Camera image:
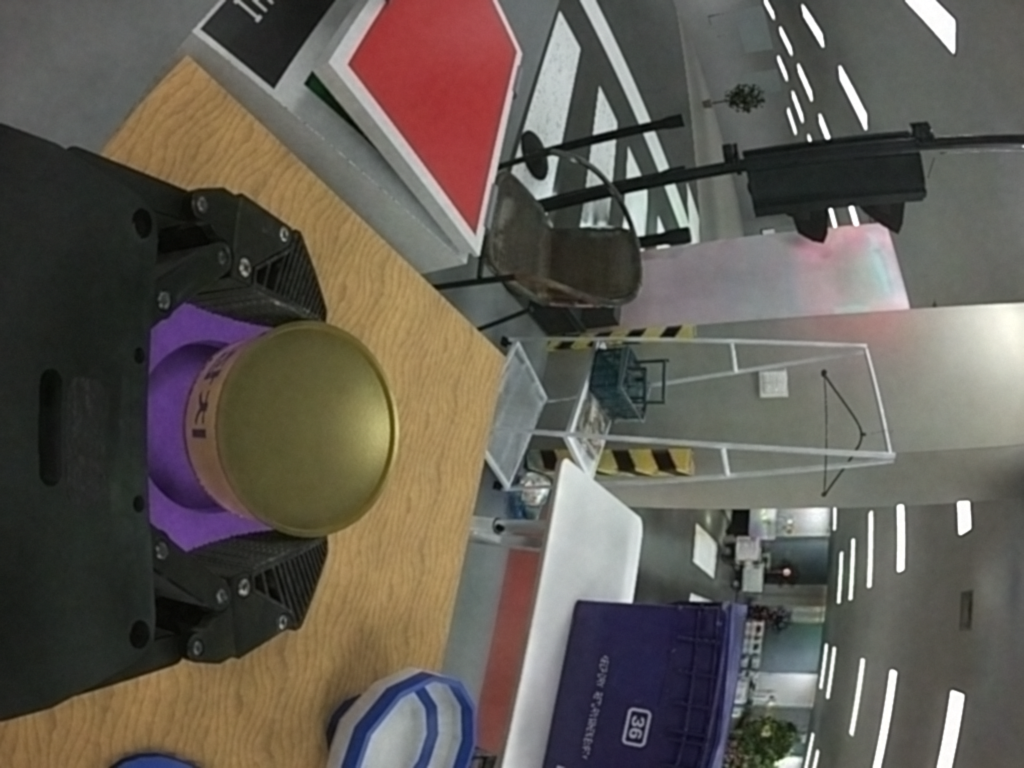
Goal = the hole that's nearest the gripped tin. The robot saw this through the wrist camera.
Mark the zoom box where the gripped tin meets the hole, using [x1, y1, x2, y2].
[60, 270, 430, 640]
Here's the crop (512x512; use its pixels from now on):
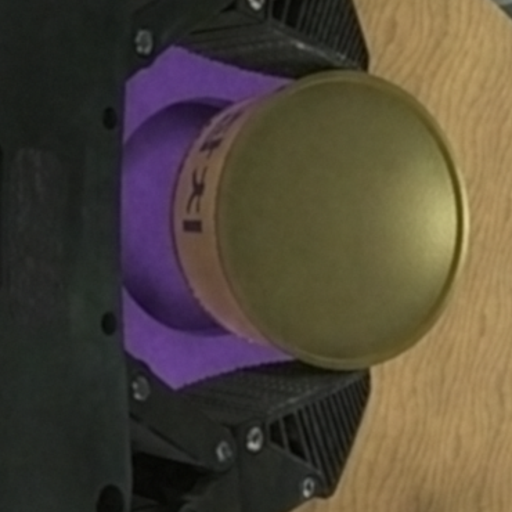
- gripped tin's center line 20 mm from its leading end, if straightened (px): [324, 220]
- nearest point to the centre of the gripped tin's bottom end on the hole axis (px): [262, 218]
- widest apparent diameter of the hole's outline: 240 px
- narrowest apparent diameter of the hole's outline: 204 px
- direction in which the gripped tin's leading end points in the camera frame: [-0.81, 0.07, 0.59]

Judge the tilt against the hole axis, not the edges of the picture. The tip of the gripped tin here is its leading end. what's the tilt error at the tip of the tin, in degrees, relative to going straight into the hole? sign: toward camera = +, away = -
-5°

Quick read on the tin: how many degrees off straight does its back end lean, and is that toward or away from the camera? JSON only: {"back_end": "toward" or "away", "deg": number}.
{"back_end": "toward", "deg": 5}
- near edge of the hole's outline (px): [103, 212]

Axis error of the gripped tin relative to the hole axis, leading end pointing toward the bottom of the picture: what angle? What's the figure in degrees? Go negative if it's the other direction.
1
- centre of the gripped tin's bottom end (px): [287, 219]
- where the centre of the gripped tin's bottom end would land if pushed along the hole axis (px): [235, 218]
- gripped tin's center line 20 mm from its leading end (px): [319, 219]
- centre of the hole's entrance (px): [213, 217]
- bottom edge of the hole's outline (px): [215, 336]
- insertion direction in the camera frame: [-0.86, 0.05, 0.51]

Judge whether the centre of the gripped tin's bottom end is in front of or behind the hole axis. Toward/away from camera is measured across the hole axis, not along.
behind
